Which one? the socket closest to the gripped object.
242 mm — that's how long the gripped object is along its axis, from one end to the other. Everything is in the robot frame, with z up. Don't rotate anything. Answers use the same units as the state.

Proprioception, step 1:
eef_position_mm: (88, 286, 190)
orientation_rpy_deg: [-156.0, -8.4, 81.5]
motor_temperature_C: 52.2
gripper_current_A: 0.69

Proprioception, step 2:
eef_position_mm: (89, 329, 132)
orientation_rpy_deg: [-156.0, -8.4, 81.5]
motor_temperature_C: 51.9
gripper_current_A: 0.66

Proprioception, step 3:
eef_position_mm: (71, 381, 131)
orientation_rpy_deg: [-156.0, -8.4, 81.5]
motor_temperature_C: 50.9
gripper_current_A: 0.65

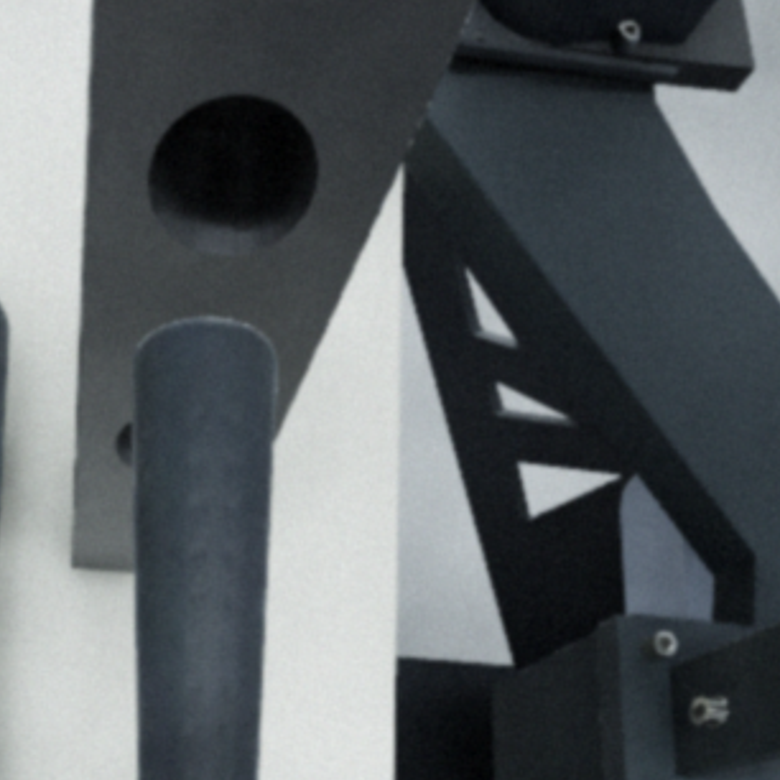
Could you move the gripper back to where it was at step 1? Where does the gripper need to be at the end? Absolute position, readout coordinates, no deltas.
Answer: (88, 286, 190)
